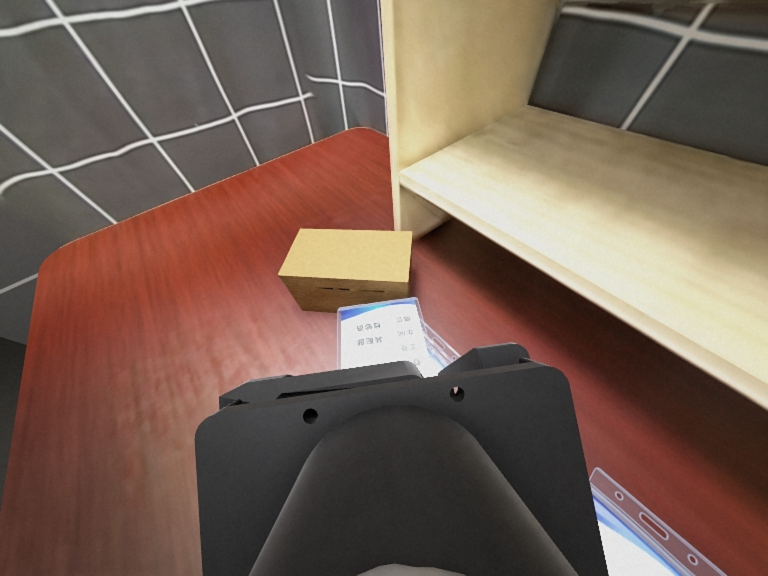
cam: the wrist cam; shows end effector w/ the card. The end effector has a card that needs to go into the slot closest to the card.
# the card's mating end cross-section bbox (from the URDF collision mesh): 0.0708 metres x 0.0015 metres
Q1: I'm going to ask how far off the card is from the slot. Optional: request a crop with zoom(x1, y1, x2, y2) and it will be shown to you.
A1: zoom(230, 170, 480, 420)
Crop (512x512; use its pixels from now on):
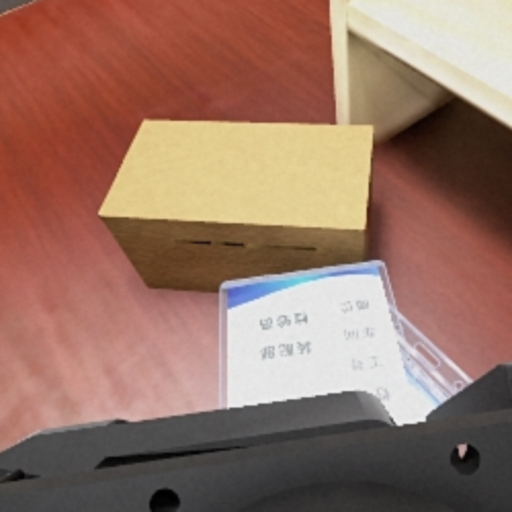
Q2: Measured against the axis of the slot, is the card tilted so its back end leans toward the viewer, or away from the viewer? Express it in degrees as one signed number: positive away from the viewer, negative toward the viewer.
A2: -8
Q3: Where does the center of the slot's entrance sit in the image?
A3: (252, 245)
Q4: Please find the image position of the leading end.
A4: (302, 270)
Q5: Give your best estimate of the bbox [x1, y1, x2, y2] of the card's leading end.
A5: [223, 258, 380, 282]
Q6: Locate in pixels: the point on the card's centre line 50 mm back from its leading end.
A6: (316, 378)
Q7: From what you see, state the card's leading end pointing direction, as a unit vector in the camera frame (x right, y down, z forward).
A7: [-0.12, -0.75, 0.66]
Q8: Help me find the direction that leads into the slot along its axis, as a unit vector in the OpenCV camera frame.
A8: [0.12, -0.81, 0.58]
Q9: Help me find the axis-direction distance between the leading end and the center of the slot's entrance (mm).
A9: 10.4 mm
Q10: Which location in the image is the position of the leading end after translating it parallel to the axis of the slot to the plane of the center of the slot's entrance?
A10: (305, 251)
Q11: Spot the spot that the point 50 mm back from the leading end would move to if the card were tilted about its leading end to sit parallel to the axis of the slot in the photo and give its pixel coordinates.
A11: (283, 384)
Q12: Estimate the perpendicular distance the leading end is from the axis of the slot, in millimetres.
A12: 23.9 mm
